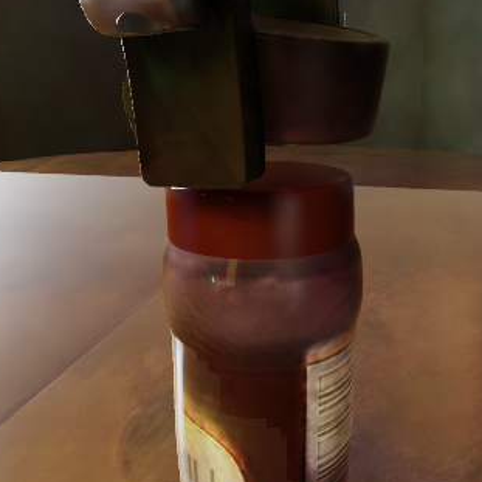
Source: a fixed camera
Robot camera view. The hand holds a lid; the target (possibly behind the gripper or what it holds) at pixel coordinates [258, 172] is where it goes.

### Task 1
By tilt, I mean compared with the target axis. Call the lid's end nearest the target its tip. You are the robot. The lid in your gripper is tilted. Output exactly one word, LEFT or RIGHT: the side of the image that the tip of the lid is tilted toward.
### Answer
LEFT

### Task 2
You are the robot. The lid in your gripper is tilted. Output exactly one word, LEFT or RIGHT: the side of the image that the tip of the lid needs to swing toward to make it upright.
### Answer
RIGHT

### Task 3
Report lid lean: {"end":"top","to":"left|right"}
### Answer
{"end":"top","to":"right"}

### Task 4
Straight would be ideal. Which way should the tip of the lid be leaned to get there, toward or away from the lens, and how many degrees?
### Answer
Toward the lens, 9°

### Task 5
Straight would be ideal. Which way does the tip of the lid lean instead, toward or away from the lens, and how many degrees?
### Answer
Away from the lens, 9°
